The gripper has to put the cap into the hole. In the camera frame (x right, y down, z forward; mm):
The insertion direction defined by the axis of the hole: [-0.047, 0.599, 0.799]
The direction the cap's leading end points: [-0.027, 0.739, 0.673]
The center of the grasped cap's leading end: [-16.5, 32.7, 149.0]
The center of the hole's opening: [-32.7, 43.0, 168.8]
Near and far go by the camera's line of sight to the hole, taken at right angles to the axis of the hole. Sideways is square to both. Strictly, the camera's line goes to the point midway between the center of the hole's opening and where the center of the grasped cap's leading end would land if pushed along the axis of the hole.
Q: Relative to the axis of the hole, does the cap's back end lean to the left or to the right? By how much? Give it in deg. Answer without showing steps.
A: 2 degrees right

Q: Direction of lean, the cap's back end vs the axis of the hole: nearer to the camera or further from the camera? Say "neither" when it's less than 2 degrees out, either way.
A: further

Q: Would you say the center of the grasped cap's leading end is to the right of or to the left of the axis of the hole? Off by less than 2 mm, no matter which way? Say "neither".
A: right

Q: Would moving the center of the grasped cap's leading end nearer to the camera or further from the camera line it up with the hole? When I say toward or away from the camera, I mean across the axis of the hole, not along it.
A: further
